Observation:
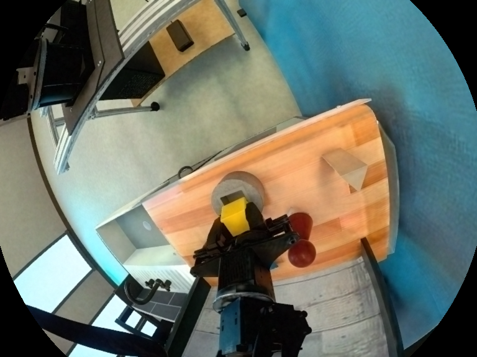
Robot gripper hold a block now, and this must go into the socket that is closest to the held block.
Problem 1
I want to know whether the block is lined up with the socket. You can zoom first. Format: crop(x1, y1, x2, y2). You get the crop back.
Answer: crop(190, 150, 290, 250)
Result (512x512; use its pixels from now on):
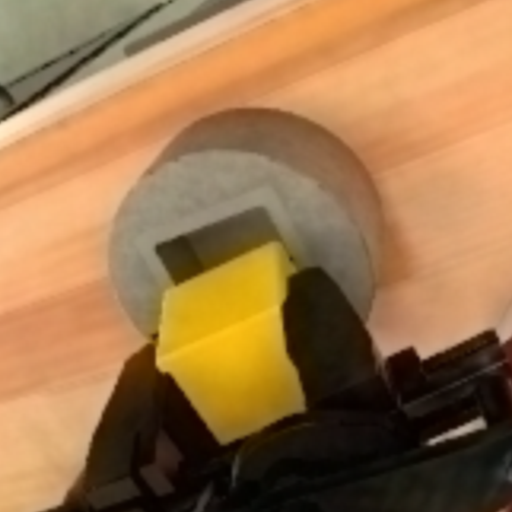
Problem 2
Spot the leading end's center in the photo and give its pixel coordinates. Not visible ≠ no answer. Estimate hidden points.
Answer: (249, 312)
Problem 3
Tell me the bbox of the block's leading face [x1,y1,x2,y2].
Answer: [162, 236, 333, 381]
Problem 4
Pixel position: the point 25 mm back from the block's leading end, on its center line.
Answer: (251, 376)
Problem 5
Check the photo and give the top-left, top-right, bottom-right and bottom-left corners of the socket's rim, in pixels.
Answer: (152, 246), (263, 203), (321, 311), (211, 346)
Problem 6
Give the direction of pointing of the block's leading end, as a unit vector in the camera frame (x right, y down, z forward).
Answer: [-0.01, -0.36, 0.93]
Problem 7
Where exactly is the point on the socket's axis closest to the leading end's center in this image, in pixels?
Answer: (231, 290)
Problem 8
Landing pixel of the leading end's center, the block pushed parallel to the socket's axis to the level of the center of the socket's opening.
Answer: (254, 301)
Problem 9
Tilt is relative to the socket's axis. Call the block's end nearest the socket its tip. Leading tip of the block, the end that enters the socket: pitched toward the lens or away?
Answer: Away
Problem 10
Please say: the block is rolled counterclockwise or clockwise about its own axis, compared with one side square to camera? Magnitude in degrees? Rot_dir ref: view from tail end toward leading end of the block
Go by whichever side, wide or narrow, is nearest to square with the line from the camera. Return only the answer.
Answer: counterclockwise, 26°
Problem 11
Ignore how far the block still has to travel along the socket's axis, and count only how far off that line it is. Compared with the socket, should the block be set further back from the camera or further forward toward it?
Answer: Further forward
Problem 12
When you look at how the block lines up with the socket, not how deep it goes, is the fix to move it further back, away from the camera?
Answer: No
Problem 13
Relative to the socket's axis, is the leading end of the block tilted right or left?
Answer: left
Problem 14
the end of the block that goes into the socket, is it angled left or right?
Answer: left
